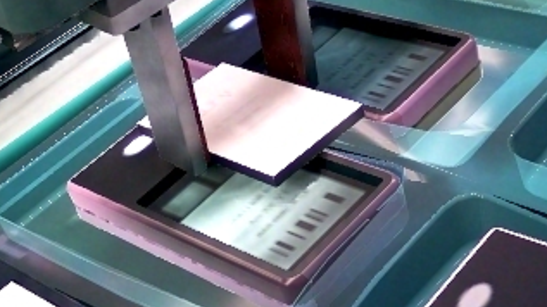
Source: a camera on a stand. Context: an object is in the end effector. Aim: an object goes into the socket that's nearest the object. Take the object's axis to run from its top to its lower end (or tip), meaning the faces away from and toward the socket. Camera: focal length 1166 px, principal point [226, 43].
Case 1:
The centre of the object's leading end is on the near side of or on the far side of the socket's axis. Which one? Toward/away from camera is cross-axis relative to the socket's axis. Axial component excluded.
far side
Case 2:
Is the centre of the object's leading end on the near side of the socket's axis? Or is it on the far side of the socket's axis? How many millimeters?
far side, 32 mm
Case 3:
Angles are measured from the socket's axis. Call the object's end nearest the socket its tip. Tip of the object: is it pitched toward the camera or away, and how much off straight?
Toward, 2°
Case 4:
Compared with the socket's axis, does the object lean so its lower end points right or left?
left
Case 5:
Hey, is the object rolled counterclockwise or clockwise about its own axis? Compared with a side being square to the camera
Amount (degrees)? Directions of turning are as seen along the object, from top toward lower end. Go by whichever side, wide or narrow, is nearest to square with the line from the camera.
counterclockwise, 35 deg
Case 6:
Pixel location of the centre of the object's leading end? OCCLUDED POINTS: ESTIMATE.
[249, 125]
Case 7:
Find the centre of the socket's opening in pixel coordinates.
[255, 191]
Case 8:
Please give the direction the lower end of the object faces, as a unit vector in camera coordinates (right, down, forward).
[0.26, 0.85, 0.45]
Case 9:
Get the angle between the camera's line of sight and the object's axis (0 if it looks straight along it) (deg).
59 deg
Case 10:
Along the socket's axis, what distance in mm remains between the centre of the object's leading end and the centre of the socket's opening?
2 mm
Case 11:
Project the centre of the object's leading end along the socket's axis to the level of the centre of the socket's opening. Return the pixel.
[250, 130]
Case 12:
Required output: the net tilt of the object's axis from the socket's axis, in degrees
3 deg
